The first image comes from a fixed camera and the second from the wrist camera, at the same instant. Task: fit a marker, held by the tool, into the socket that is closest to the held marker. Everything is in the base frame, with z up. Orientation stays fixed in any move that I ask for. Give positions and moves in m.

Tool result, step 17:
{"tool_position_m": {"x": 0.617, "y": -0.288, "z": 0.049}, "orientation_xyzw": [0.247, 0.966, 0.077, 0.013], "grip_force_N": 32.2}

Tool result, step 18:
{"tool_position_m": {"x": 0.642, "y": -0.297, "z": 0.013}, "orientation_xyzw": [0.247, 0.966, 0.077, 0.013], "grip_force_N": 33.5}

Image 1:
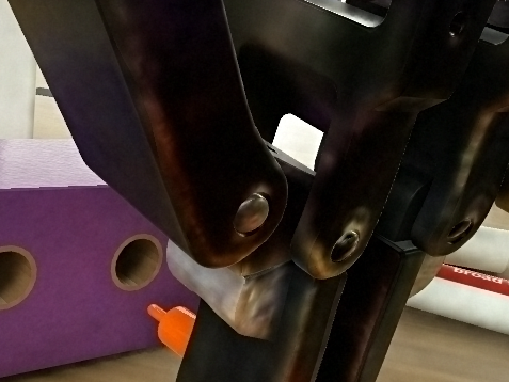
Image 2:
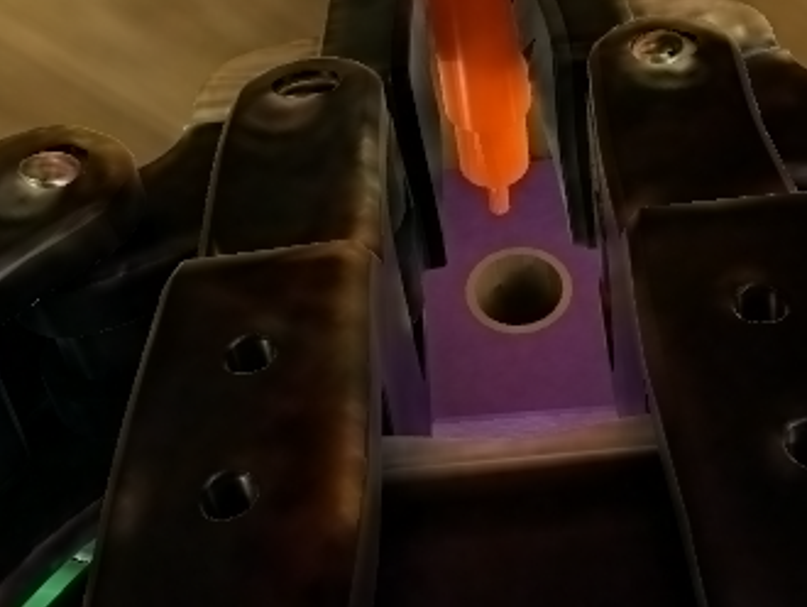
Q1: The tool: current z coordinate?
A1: 0.013
